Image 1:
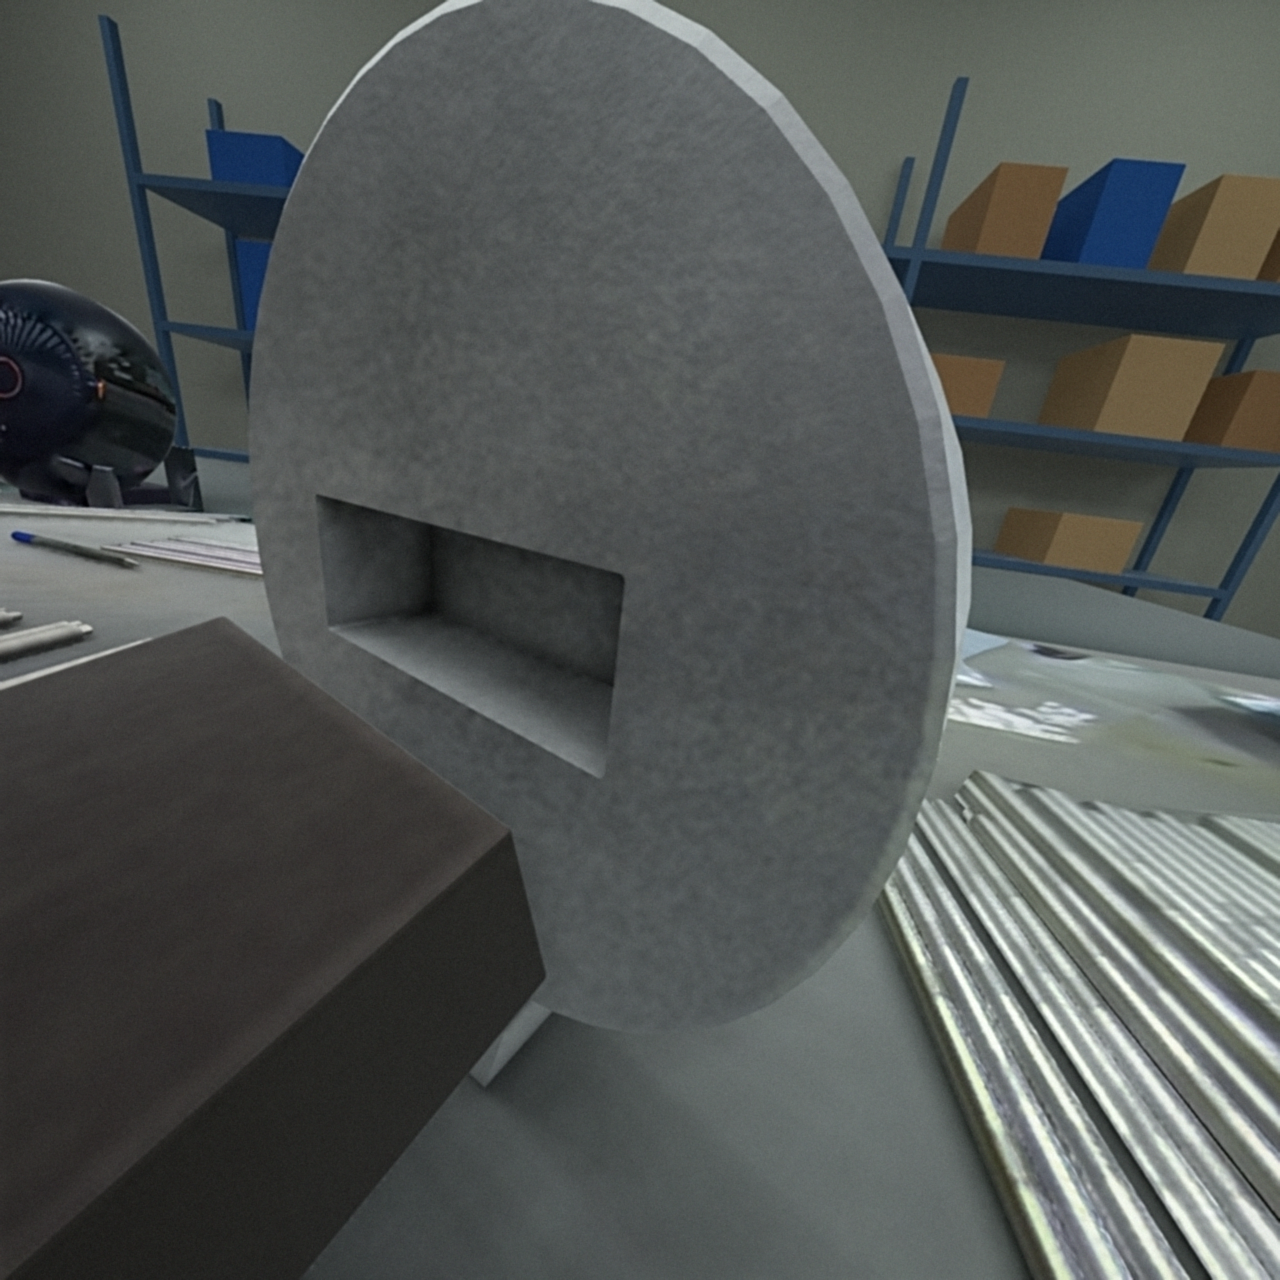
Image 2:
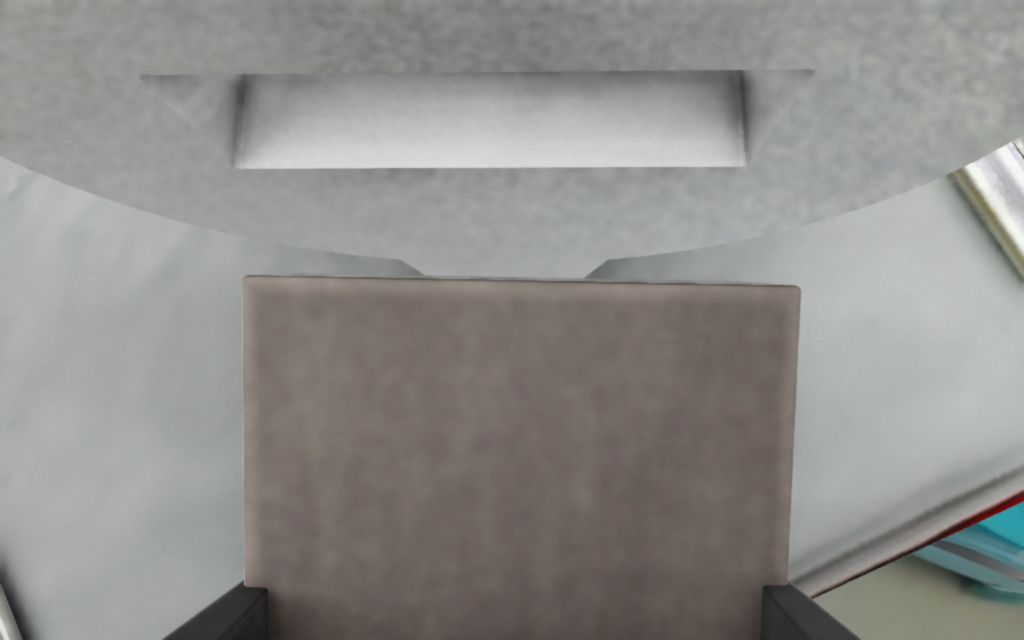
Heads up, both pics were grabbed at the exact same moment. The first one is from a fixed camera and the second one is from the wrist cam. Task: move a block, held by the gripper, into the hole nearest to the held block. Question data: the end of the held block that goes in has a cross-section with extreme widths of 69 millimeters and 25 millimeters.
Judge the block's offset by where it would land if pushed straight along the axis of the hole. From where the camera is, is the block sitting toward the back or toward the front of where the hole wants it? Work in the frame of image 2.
back

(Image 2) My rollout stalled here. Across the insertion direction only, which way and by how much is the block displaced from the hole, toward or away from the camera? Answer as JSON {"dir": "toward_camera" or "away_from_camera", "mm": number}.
{"dir": "away_from_camera", "mm": 17.7}

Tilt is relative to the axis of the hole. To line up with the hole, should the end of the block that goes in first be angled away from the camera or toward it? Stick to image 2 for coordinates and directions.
away

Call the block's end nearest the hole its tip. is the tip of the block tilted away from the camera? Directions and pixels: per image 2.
no

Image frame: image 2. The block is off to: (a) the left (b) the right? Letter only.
b
